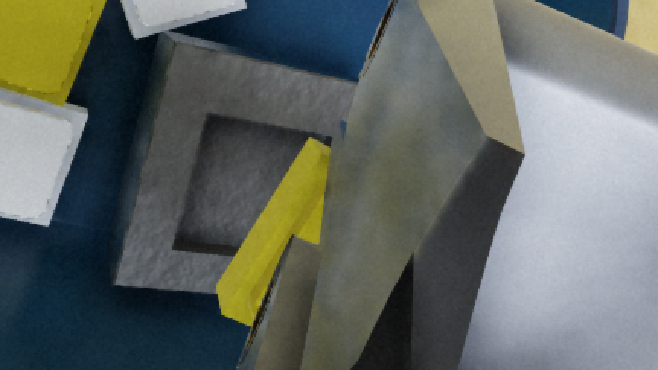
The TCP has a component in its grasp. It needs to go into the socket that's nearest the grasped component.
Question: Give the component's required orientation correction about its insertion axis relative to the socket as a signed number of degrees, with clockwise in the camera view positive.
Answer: -16°
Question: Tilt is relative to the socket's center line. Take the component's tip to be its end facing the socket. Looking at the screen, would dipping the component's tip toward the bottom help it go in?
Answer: Yes
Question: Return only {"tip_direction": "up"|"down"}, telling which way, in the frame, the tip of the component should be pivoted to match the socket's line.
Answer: {"tip_direction": "down"}
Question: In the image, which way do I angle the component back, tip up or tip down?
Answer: Tip down
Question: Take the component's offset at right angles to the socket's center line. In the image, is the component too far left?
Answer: Yes
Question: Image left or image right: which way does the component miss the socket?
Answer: Image left
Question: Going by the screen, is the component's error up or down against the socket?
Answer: The error is up on the screen.
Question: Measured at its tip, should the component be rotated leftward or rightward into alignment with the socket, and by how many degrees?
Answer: Leftward, 5°
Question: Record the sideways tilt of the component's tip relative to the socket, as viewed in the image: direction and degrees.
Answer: Right, 5°
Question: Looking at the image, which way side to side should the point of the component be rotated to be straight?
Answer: Left
